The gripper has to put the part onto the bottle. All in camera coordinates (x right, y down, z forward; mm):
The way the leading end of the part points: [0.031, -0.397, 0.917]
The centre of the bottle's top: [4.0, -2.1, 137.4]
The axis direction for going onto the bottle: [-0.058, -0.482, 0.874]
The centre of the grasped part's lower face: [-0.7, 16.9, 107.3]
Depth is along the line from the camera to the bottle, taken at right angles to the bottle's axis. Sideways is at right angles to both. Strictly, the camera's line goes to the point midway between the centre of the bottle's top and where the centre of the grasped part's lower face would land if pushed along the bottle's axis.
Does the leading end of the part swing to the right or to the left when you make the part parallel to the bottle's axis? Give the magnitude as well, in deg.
left, 4°
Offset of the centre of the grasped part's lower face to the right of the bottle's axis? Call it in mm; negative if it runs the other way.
-7
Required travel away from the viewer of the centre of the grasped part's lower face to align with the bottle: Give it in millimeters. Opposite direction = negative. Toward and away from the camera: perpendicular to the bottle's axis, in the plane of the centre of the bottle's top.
-1
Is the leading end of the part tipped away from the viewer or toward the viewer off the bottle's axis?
away
